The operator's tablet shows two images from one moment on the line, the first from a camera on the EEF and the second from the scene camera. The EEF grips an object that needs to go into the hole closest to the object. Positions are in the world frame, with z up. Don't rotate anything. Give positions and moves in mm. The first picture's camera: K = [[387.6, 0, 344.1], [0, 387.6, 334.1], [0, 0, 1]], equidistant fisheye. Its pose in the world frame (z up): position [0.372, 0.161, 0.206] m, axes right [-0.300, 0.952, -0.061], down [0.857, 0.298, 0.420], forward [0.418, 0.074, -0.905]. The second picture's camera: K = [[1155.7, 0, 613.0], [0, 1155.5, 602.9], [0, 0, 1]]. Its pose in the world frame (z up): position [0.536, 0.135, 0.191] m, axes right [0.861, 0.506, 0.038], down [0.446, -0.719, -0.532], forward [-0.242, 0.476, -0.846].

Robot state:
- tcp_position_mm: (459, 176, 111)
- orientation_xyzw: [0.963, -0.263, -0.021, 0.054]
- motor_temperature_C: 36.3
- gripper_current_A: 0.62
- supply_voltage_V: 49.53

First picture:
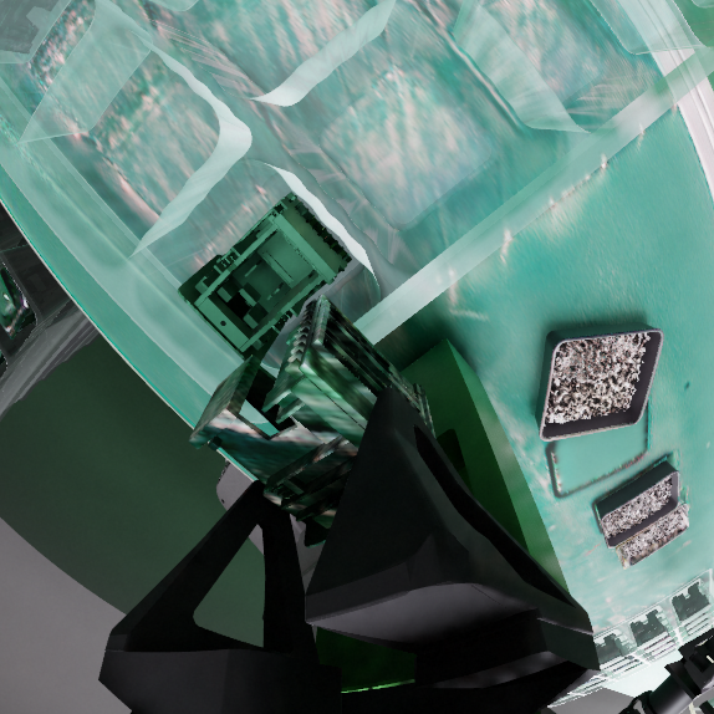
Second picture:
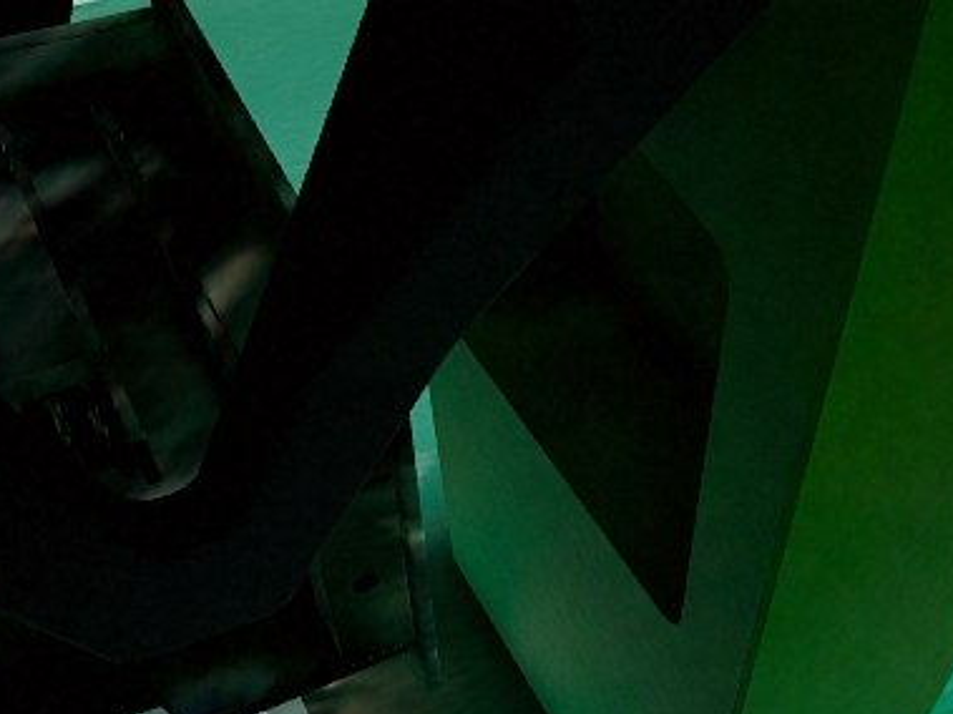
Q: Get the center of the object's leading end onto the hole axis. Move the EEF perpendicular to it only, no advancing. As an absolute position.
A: (462, 174, 114)
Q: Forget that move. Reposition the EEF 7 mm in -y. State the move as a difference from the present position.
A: (0, -7, 0)
